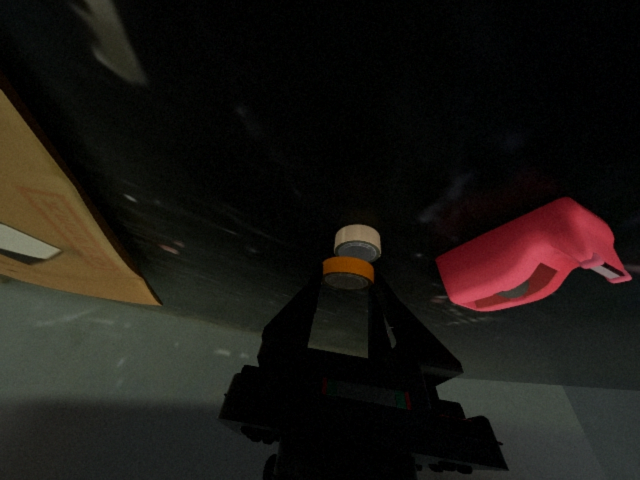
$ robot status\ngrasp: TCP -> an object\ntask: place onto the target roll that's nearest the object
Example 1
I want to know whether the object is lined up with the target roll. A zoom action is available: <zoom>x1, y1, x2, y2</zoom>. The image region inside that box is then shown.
<zoom>290, 210, 420, 340</zoom>
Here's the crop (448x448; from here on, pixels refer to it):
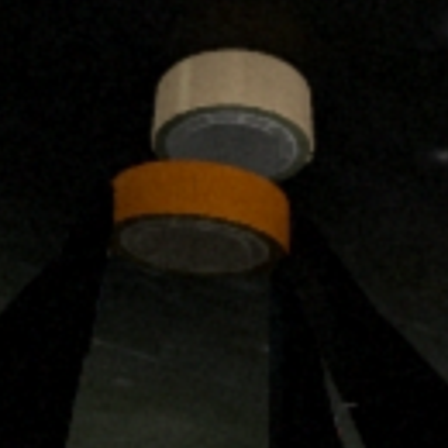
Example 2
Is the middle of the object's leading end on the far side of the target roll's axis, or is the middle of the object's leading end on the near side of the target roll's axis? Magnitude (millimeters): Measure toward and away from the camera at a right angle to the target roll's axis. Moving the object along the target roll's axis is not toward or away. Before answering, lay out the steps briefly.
Leading end at x=196, y=199, target roll at x=230, y=149
Gap along the axis ≈ 19.6 mm
Pushed straight on, it lands at x=200, y=132
Its miss has a component of 15.4 px to the near side
Scale that way ≈ 2.08 px/mm
Offset = 15.4 / 2.08 = 7.4 mm
Final answer: near side, 7.4 mm
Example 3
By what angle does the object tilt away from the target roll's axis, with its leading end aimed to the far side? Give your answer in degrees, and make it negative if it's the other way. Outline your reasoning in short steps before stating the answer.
If it were straight, the object would be seen about 62° from end-on
It's seen about 66° from end-on
Its back end leans 66 - 62 = 4° to the far side, so its leading end points to the near side
Final answer: -4
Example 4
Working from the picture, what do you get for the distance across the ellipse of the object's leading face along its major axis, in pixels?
178 px
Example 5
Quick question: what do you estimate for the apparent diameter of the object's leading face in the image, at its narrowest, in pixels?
71 px
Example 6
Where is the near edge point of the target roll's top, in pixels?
x=234, y=102
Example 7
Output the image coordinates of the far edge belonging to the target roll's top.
x=227, y=188
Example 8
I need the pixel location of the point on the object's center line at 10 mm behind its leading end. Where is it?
x=193, y=238
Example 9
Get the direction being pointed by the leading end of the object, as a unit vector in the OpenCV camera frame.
[0.14, -0.85, 0.51]
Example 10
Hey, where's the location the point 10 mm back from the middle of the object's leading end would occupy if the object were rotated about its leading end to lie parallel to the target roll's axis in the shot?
x=194, y=237
